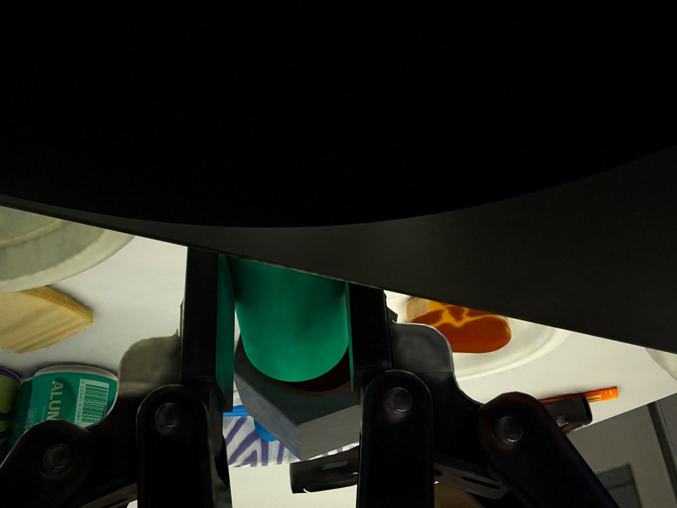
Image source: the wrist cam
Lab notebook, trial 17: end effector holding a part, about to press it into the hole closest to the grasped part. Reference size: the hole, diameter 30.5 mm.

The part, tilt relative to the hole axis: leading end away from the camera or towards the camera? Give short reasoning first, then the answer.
If it were straight, the part would be seen about 23° from end-on
It's seen about 33° from end-on
Its tail end leans 33 - 23 = 10° away from the camera, so its leading end points towards the camera
Answer: Towards
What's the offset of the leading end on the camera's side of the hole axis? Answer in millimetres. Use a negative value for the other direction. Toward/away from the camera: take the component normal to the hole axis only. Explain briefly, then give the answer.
Leading end at [296, 335], hole at [316, 340]
Gap along the axis ≈ 12.3 mm
Pushed straight in, it lands at [298, 352]
Its miss has a component of 11.4 px towards the camera
Scale that way ≈ 3.29 px/mm
Offset = 11.4 / 3.29 = 3.5 mm
Answer: 3.5
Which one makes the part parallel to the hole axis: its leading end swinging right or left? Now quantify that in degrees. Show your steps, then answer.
Leading end at [296, 335]
20 mm back along its center line: [291, 290]
If it were straight, that would be at [293, 302]
The difference has a component of 1.6 px left
At about 4.15 px/mm, that's 1.6 / 4.15 = 0.4 mm
Its tail end leans asin(0.4 / 20) = 1° that way, so its leading end points right
Answer: Left, 1°
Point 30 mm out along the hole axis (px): [314, 292]
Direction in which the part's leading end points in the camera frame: [0.02, 0.64, 0.76]
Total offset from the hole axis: 6.3 mm
